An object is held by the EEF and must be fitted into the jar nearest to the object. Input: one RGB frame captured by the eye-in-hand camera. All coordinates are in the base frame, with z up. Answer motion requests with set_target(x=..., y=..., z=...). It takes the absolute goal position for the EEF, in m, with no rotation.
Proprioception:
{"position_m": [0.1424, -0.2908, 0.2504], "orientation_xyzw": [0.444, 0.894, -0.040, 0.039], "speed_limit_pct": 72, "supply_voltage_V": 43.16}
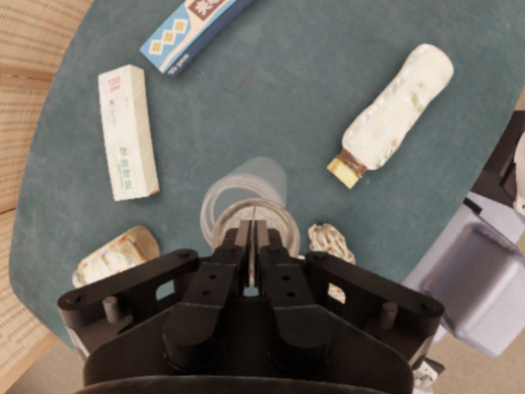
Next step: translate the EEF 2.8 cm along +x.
set_target(x=0.1704, y=-0.2908, z=0.2504)
